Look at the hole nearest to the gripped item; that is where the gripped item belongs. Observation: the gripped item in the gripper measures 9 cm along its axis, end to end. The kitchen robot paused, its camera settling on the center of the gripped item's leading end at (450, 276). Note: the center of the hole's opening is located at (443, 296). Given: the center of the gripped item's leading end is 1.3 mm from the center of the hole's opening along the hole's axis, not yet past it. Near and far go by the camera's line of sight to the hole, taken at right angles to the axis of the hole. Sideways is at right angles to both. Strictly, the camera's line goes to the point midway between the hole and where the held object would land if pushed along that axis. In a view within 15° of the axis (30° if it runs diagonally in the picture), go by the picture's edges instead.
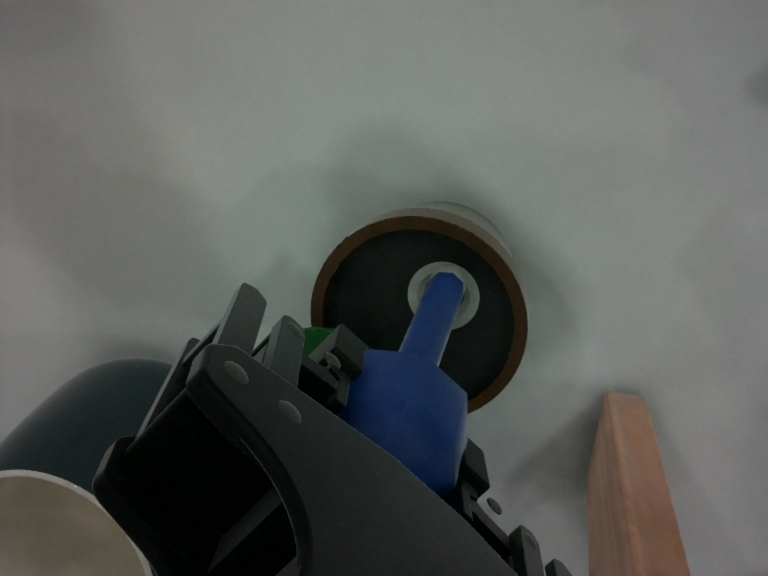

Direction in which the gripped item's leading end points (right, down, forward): [0.25, -0.48, 0.84]
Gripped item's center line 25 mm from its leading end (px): (434, 319)
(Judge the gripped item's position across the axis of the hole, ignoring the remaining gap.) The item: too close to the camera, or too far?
Too close
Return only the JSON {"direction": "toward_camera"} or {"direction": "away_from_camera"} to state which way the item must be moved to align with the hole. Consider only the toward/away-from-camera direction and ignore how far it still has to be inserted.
{"direction": "away_from_camera"}
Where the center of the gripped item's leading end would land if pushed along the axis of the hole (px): (451, 275)
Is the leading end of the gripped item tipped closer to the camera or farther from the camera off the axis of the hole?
Closer
